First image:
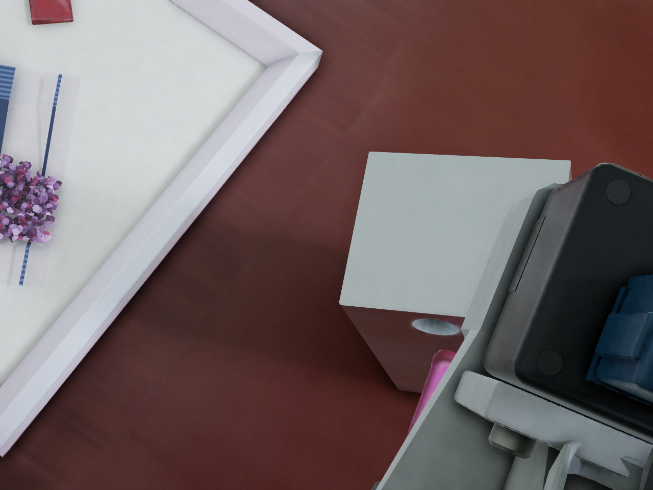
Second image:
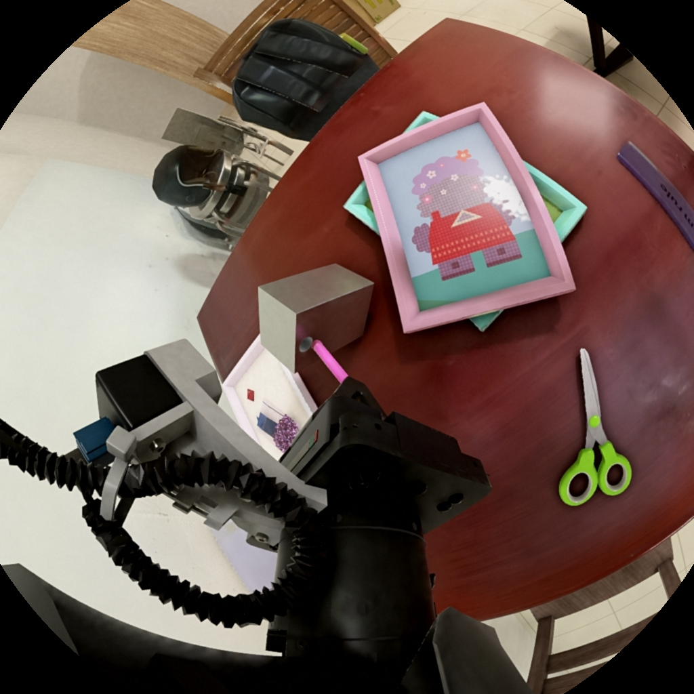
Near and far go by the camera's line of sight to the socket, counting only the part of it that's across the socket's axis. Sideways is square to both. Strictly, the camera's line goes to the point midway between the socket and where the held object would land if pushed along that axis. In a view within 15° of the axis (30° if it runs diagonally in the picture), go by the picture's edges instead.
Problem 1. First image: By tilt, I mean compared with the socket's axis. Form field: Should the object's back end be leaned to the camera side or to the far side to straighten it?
The back end should be leaned 7° to the far side.
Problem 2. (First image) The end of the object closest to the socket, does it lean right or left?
It leans right.
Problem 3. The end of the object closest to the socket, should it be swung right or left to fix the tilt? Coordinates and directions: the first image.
It should be swung left.
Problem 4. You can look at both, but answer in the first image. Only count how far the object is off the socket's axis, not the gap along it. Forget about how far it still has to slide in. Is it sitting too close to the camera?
No
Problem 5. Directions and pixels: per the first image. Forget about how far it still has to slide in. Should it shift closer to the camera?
Yes
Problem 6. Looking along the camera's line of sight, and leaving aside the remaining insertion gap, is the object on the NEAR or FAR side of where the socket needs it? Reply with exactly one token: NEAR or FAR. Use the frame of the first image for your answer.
FAR
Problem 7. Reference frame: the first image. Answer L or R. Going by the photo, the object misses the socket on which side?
R
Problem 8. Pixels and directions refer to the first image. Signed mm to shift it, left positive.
5 mm
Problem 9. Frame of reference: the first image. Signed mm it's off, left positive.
-5 mm
